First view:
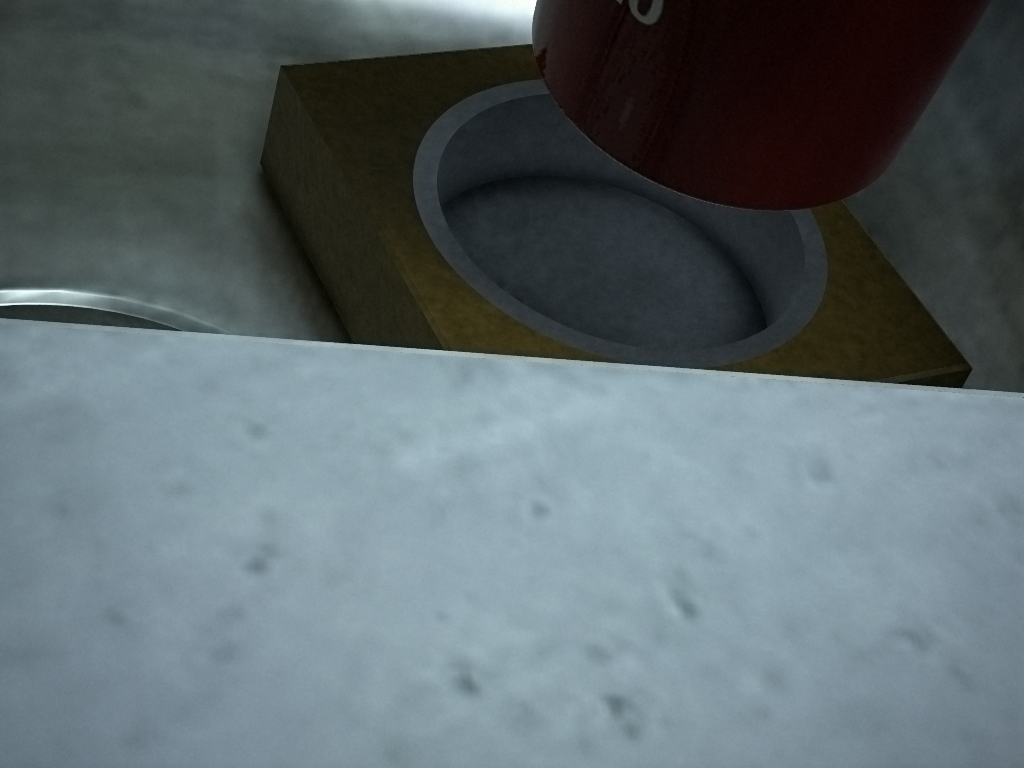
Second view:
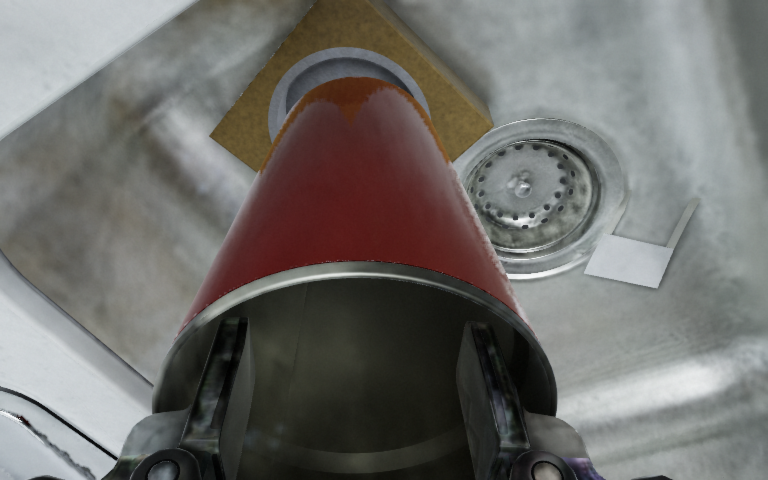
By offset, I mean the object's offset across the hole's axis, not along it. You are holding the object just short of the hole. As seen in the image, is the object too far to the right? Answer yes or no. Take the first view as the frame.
Yes
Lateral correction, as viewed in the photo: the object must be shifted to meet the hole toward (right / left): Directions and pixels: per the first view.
Left
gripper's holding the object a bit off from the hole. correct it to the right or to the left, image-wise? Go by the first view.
to the left
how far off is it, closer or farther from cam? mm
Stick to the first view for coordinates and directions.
closer, 9 mm
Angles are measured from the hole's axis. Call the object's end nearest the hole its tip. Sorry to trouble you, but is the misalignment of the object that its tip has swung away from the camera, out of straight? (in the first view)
Yes
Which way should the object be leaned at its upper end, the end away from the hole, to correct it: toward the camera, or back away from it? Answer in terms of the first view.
Back away from it
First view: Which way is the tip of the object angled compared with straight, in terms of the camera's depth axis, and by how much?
Away from the camera, 5°
